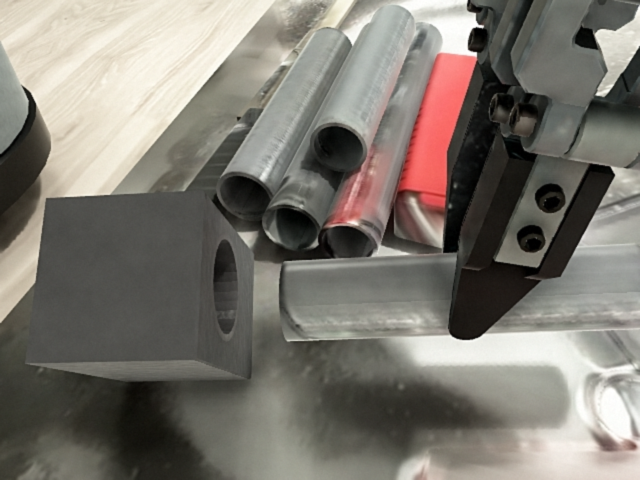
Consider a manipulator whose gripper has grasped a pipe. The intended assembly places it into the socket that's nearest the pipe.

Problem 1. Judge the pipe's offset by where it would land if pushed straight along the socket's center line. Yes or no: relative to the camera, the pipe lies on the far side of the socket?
Yes

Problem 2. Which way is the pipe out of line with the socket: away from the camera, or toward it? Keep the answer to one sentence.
It is out of line away from the camera.

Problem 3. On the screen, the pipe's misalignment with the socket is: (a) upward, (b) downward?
(b) downward
